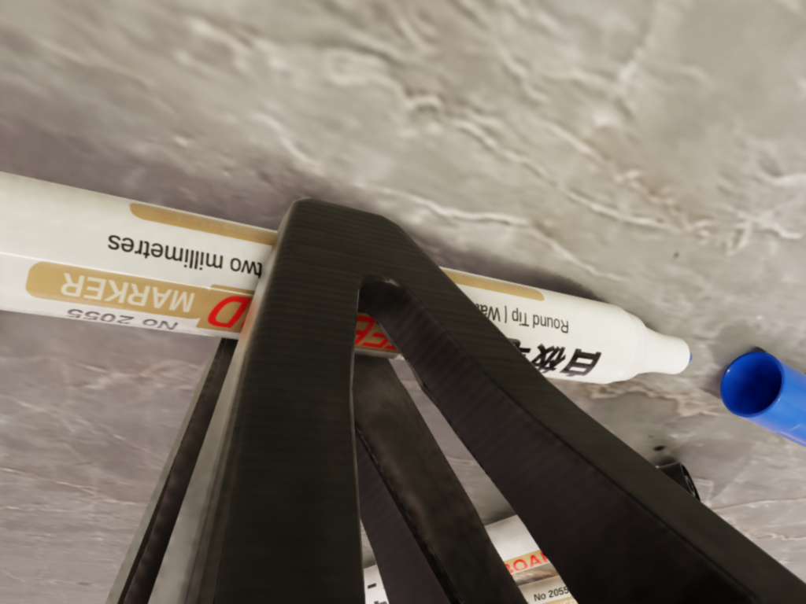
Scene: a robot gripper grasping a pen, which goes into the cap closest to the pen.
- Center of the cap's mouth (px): [750, 383]
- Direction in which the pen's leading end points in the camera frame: [0.83, 0.15, 0.53]
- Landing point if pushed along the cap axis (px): [755, 391]
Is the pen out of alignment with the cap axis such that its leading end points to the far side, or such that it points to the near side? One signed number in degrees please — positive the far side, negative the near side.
8
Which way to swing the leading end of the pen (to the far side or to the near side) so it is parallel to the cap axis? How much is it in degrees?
8 degrees to the near side
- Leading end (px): [690, 358]
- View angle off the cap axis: 38 degrees
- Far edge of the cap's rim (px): [727, 372]
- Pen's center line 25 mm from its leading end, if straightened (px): [597, 311]
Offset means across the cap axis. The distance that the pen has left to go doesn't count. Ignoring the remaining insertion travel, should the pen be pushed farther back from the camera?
Yes.
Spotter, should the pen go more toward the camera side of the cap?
No
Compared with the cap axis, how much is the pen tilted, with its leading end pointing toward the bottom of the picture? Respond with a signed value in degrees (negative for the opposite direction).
-11
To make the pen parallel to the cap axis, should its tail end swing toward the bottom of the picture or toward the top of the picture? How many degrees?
11 degrees up
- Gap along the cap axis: 20.3 mm
